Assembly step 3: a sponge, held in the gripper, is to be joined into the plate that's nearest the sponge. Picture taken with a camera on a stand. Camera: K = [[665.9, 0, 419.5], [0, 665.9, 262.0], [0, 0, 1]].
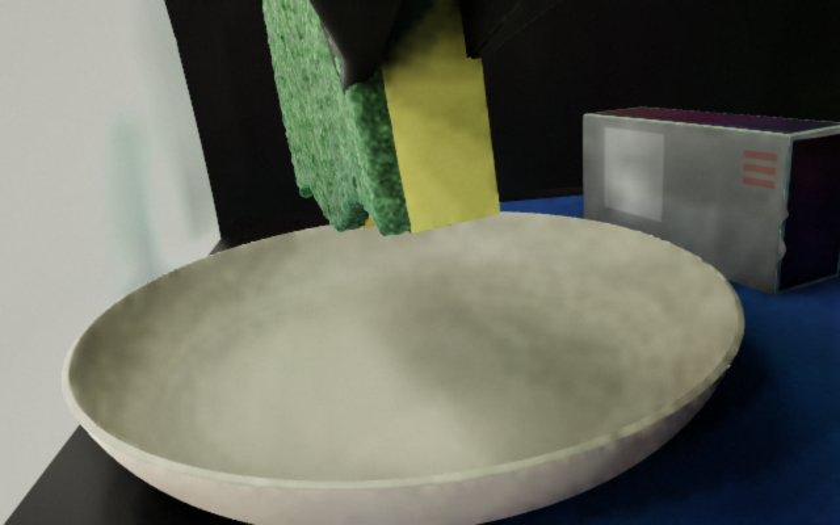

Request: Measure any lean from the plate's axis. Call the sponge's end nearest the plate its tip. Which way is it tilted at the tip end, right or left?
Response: right
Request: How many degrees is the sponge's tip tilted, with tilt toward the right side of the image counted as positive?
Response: 5°
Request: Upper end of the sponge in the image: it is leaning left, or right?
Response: left
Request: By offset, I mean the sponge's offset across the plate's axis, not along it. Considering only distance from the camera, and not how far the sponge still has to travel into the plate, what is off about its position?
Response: It is too close to the camera
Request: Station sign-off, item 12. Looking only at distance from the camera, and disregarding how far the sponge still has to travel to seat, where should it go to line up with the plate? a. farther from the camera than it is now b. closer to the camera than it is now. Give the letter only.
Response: a
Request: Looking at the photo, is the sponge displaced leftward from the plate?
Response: Yes
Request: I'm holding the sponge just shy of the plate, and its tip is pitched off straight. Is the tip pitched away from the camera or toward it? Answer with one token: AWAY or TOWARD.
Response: TOWARD
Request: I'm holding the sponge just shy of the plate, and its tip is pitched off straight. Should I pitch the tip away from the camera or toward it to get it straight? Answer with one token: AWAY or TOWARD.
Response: AWAY
